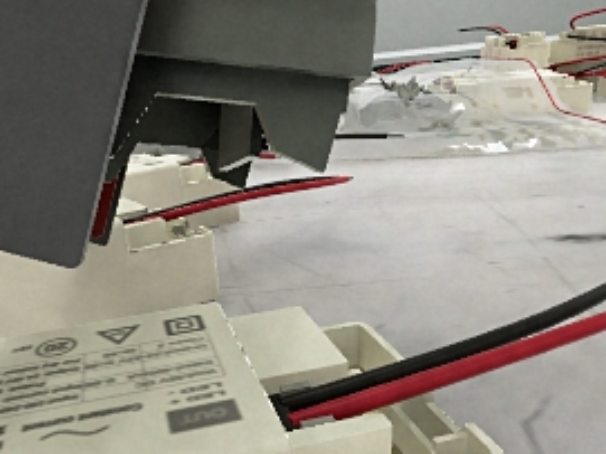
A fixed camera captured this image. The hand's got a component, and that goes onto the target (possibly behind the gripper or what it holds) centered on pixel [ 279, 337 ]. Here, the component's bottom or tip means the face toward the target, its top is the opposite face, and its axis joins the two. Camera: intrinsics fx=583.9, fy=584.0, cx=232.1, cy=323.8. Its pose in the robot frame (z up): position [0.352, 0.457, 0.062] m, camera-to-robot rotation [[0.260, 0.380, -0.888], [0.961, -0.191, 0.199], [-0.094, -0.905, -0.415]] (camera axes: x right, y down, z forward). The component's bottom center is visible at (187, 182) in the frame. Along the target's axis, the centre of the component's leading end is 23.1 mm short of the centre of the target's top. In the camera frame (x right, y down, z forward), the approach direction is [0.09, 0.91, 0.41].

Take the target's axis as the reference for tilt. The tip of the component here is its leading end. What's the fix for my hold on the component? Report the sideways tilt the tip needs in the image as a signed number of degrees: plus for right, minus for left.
9°
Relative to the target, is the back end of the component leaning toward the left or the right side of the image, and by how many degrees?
Toward the right side, 9 degrees
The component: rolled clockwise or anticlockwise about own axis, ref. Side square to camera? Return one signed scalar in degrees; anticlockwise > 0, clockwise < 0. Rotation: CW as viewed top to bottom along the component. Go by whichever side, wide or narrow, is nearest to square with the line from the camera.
7
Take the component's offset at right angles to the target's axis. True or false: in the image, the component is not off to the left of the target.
False
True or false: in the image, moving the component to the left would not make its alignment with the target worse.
False
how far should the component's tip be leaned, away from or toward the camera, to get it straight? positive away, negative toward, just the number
+15°
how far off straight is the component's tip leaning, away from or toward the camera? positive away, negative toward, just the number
-15°
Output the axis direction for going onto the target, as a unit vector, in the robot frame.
[0.00, 0.00, -1.00]
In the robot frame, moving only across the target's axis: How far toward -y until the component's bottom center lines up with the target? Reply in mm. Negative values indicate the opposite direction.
-10.3
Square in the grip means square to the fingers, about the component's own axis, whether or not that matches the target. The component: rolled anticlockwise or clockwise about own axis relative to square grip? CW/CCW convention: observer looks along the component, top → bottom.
Anticlockwise
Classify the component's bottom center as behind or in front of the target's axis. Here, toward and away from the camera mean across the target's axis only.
In front
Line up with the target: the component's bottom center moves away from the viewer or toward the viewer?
Away
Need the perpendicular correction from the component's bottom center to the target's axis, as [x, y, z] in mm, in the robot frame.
[-0.3, 10.3, 0.0]
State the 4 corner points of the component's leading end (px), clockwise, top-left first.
(87, 161), (326, 179), (243, 194), (97, 184)
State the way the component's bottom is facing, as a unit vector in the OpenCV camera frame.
[-0.06, 0.98, 0.17]
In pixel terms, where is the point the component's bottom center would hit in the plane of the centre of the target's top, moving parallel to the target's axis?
(208, 353)
